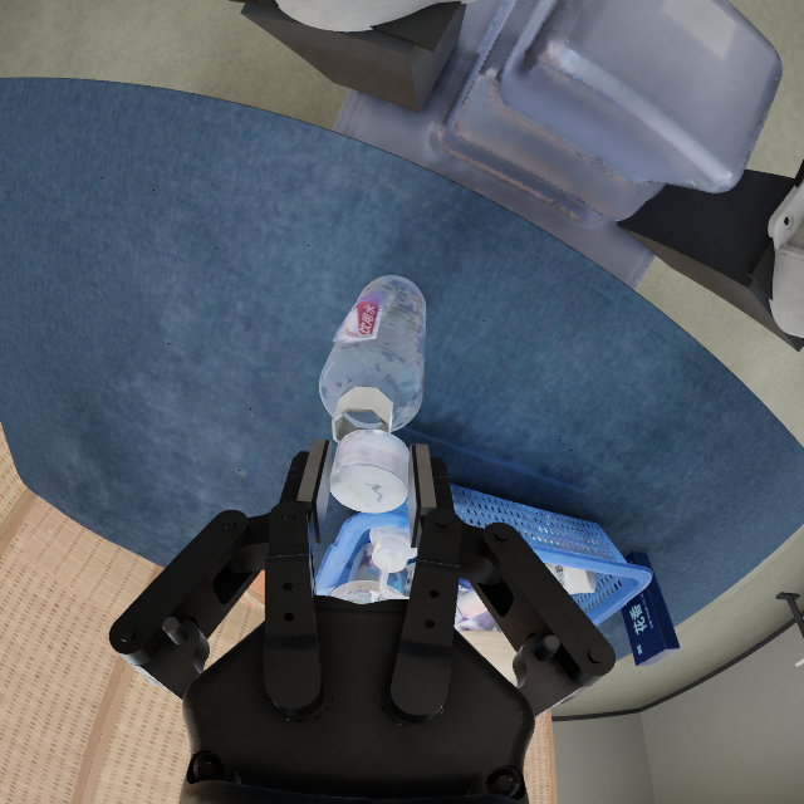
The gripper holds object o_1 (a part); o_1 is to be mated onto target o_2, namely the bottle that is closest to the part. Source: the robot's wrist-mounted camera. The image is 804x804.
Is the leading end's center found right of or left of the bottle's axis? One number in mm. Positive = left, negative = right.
-8.0

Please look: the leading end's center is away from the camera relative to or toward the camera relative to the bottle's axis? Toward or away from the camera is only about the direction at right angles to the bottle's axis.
away

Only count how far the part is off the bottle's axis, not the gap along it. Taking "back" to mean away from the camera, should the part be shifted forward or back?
forward

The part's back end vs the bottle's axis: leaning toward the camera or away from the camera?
away

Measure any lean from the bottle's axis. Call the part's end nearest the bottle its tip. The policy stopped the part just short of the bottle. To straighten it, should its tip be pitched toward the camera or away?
Its tip should be pitched away from the camera.
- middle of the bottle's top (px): (359, 432)
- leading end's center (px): (373, 454)
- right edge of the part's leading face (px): (409, 460)
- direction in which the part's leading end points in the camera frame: [0.07, -0.64, 0.77]
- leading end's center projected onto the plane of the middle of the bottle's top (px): (375, 447)
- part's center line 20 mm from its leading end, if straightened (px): (368, 485)
